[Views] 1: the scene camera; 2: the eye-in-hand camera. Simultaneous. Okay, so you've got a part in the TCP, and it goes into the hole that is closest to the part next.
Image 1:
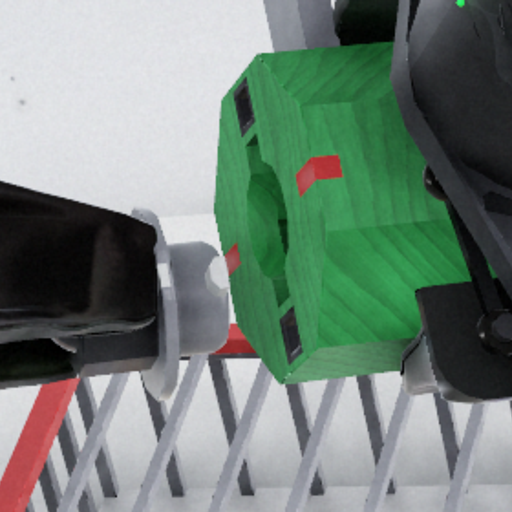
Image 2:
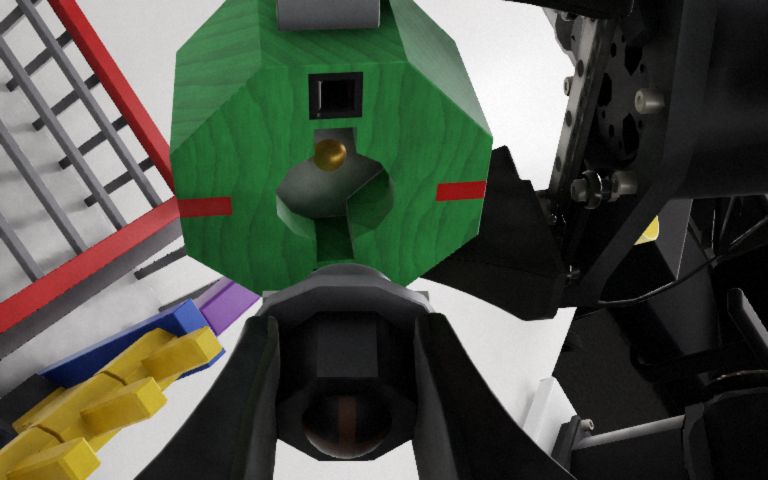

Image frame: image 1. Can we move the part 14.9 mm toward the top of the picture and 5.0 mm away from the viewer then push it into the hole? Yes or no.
No. Tilt the part's rear end 6° toward the viewer, pivoting on its leading end. Then make that move, and guide it straight in.
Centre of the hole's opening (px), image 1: x=267, y=219
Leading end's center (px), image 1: x=218, y=295
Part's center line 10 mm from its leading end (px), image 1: x=172, y=300
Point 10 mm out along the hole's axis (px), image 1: x=223, y=224
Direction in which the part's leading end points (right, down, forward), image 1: [0.98, -0.12, 0.18]
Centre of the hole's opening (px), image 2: x=336, y=198
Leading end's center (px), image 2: x=346, y=298
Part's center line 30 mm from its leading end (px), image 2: x=346, y=413
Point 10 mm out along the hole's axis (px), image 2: x=341, y=229
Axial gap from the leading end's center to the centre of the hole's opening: 14.7 mm
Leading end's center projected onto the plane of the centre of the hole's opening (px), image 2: x=339, y=250
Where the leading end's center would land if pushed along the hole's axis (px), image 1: x=283, y=287
